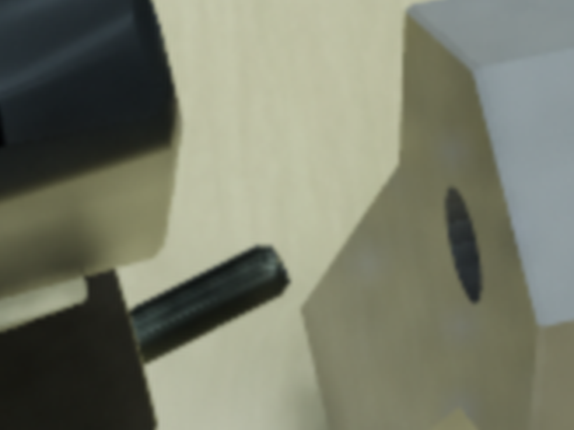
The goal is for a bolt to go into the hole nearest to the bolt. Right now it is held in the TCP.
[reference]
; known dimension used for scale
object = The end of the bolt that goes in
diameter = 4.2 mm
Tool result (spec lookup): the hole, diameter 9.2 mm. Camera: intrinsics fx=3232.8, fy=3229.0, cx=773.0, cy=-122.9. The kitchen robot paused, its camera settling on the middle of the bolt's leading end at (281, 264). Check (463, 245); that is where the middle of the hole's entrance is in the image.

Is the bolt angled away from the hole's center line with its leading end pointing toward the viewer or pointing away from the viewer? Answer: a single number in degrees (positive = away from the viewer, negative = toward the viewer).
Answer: -16
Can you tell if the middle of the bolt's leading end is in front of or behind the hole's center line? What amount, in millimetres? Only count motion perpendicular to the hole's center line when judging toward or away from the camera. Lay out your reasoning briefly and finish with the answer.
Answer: Leading end at (281, 264), hole at (463, 245)
Gap along the axis ≈ 14.6 mm
Pushed straight in, it lands at (466, 223)
Its miss has a component of 8.0 px toward the viewer
Scale that way ≈ 2.93 px/mm
Offset = 8.0 / 2.93 = 2.7 mm
Answer: 2.7 mm in front
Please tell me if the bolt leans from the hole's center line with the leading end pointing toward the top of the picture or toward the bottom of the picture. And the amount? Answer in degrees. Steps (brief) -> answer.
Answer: Leading end at (281, 264)
10 mm back along its center line: (160, 325)
If it were straight, that would be at (149, 293)
The difference has a component of 33.7 px toward the bottom of the picture
At about 13.46 px/mm, that's 33.7 / 13.46 = 2.5 mm
Its rear end leans asin(2.5 / 10) = 14° that way, so its leading end points toward the top of the picture
Answer: 14° up
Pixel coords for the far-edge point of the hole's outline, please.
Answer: (450, 247)
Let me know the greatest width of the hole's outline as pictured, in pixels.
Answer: 118
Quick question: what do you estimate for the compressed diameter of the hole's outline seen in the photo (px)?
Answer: 27
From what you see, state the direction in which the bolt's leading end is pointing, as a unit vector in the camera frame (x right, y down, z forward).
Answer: [0.89, -0.45, 0.08]
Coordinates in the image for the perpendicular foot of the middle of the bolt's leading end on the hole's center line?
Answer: (279, 286)
